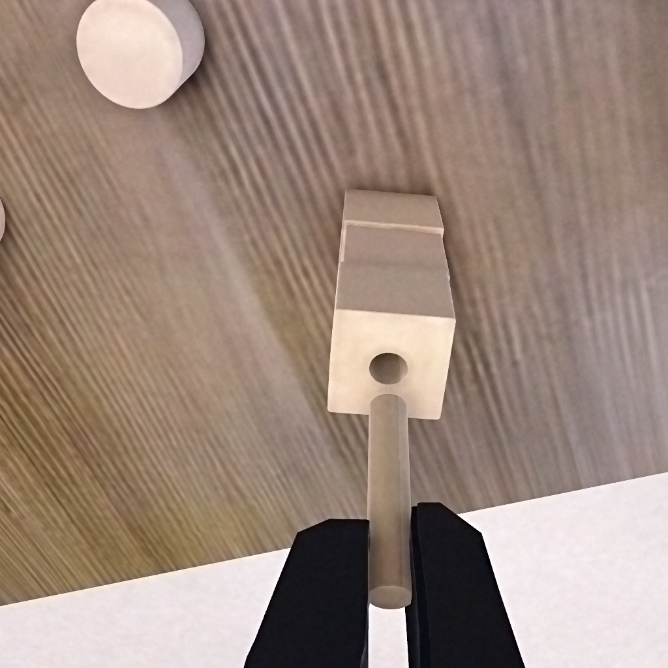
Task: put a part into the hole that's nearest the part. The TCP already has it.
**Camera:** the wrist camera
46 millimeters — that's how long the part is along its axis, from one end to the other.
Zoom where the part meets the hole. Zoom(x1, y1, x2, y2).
zoom(230, 330, 470, 570)
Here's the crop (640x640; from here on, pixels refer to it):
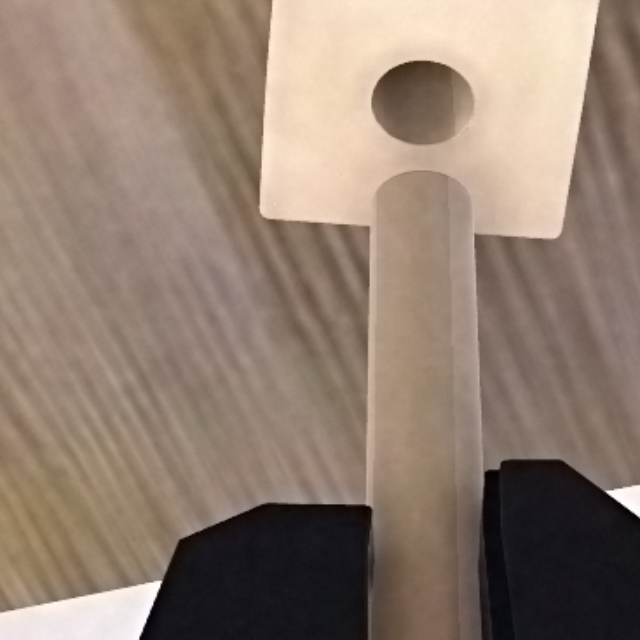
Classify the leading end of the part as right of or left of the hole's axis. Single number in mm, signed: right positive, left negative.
-0.4
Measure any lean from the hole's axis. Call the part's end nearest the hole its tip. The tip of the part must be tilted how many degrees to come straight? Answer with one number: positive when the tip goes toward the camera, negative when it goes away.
-9.8°
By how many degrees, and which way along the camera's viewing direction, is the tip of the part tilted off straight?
9.8° toward the camera
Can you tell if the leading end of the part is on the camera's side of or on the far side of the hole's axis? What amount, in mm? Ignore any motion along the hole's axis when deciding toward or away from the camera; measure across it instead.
camera's side, 0.3 mm
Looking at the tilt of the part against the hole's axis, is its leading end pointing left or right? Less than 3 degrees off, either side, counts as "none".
none
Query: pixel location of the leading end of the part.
(421, 202)
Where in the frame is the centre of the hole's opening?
(422, 104)
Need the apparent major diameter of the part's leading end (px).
102 px
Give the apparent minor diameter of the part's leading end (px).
69 px
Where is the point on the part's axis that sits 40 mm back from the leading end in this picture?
(426, 627)
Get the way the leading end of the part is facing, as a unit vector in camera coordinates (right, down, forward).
[0.05, -0.66, 0.75]
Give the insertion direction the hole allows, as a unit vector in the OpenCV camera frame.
[0.04, -0.52, 0.85]
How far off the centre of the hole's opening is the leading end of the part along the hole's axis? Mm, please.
15.2 mm
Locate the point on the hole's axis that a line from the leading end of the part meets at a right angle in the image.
(426, 205)
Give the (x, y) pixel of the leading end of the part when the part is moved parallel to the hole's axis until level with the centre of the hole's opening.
(418, 101)
